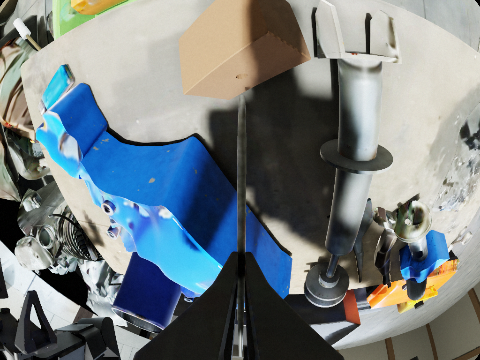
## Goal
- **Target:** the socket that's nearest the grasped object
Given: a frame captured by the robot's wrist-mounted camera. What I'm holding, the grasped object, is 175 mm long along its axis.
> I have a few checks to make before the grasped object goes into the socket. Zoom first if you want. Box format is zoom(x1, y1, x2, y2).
zoom(200, 70, 300, 170)
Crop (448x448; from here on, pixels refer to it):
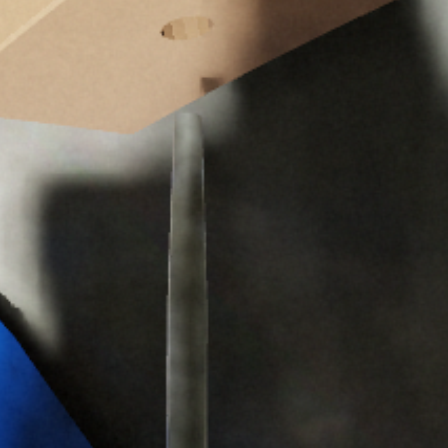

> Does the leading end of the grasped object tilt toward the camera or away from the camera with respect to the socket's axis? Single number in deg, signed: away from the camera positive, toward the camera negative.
-4

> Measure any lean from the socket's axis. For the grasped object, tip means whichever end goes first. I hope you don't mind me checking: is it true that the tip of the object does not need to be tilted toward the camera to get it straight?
Yes

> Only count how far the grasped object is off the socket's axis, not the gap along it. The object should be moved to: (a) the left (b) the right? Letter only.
b

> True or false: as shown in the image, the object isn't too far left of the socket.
False
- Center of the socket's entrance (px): (187, 28)
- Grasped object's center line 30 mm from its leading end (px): (187, 386)
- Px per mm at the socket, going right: 8.9
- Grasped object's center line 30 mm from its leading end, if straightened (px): (237, 381)
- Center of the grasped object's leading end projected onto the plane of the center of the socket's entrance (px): (170, 29)
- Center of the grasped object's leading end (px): (187, 116)
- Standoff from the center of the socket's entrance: 11.2 mm
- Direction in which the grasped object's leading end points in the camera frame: [0.00, -0.99, -0.11]
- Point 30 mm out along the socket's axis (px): (236, 276)
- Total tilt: 11 degrees
